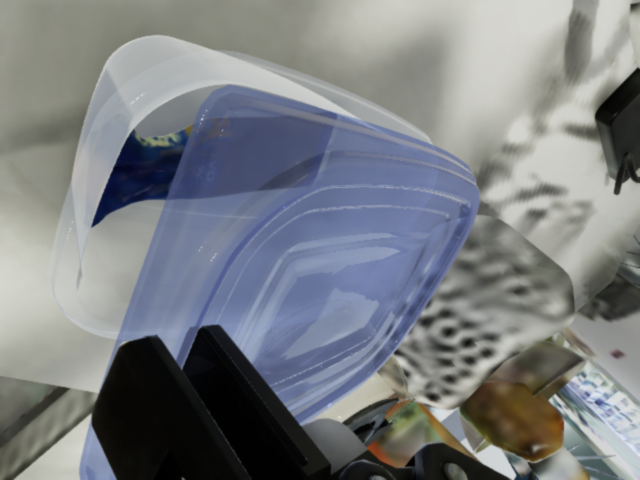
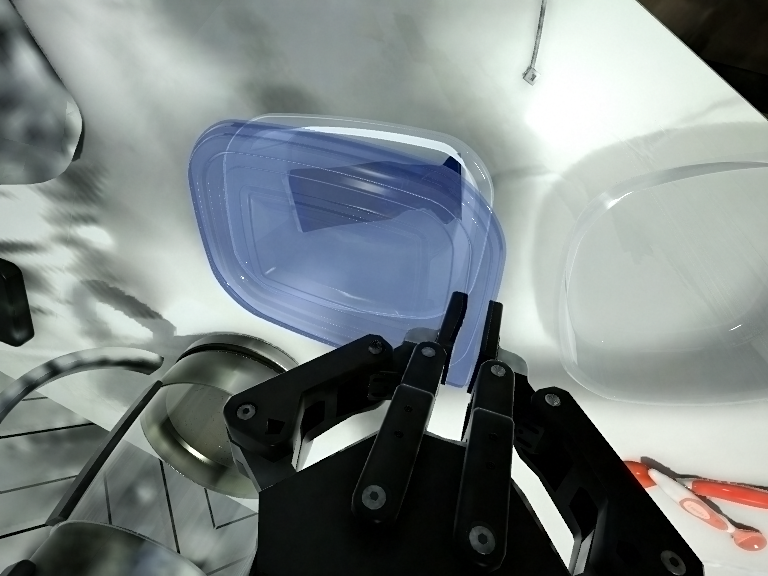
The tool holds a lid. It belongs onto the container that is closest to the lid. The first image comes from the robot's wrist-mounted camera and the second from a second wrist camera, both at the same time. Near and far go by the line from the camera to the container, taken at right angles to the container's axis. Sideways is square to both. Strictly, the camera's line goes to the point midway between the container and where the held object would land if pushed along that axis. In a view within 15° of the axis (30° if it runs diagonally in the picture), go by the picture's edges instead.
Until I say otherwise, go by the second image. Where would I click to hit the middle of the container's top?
(349, 228)
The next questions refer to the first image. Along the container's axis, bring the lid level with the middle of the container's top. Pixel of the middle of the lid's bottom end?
(284, 235)
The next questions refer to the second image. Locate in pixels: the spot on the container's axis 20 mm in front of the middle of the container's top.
(340, 242)
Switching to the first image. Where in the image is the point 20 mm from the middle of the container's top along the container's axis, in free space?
(311, 270)
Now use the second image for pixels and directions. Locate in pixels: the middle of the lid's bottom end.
(332, 257)
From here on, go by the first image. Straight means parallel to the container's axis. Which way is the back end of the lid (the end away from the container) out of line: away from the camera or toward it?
Away from the camera
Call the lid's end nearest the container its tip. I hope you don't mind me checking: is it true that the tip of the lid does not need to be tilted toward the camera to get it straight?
Yes
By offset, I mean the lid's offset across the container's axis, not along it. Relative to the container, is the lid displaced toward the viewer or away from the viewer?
Toward the viewer
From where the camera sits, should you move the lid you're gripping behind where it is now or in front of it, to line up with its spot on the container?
Behind
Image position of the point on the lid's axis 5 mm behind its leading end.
(346, 314)
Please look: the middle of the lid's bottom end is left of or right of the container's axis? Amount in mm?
left, 0.6 mm
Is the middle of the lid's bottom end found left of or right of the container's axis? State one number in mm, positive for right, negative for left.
-0.6
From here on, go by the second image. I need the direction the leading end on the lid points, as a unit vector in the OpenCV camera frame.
[0.38, -0.57, 0.73]
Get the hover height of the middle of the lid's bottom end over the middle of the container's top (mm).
38.4 mm
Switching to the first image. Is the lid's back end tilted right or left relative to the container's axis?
right
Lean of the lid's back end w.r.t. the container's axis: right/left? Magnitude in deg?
right, 13°
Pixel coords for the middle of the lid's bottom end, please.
(336, 305)
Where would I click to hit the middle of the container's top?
(286, 235)
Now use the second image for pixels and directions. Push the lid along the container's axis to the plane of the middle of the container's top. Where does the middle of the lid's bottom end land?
(351, 228)
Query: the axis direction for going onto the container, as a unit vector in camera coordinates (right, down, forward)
[0.19, -0.50, 0.85]
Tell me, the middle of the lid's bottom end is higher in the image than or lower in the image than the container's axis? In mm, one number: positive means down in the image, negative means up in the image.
+0.1
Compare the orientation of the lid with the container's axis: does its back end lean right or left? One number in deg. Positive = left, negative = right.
+12
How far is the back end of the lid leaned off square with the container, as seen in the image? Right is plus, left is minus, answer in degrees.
-12°
